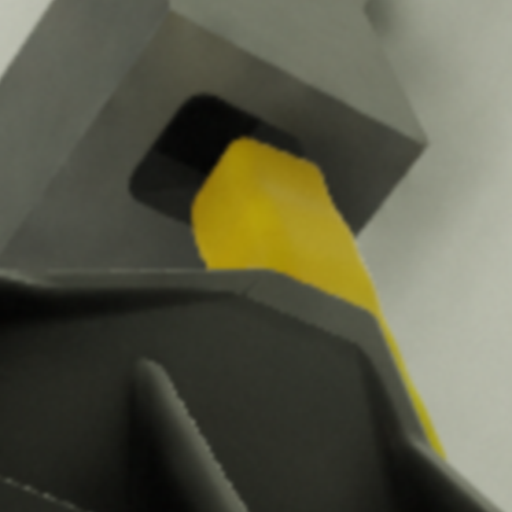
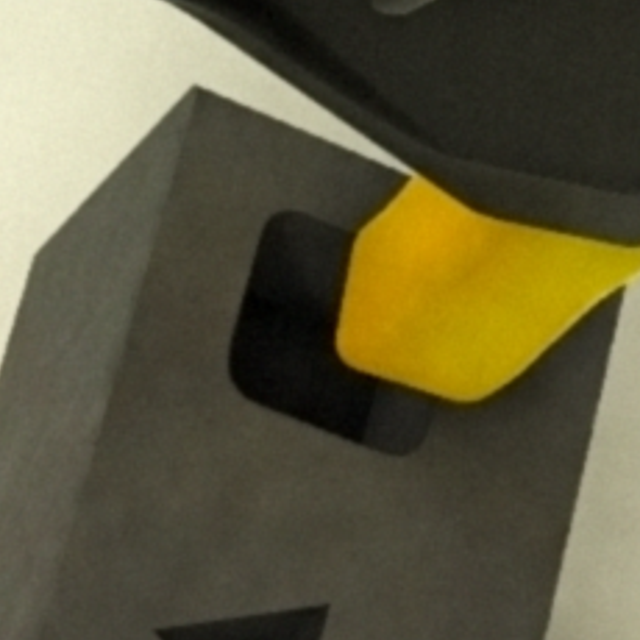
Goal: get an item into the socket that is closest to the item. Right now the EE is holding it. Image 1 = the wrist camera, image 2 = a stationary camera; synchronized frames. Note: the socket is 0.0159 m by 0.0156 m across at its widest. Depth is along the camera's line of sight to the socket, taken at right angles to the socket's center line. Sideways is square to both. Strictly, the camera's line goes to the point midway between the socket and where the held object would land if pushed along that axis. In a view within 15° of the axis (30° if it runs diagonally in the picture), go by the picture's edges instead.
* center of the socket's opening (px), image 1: (216, 169)
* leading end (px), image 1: (252, 180)
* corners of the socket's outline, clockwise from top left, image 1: (195, 84), (313, 145), (235, 248), (118, 192)
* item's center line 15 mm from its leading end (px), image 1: (279, 257)
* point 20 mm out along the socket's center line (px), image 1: (245, 273)
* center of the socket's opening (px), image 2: (344, 333)
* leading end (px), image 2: (404, 324)
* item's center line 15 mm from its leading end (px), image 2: (499, 249)
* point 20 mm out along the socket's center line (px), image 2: (463, 231)
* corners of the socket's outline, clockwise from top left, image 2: (270, 197), (468, 280), (420, 471), (217, 387)
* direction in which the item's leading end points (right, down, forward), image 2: [-0.32, 0.37, 0.87]
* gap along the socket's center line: 1.8 mm
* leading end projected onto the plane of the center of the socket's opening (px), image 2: (394, 333)
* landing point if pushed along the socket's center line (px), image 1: (250, 172)
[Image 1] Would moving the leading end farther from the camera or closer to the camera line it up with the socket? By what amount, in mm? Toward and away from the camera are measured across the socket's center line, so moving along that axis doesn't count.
closer, 1.6 mm
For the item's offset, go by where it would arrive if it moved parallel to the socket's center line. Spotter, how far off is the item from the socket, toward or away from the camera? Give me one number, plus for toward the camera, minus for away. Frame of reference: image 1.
-1.6 mm
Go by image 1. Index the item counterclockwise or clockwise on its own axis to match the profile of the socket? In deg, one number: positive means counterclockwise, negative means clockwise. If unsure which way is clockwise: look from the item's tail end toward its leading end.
-5
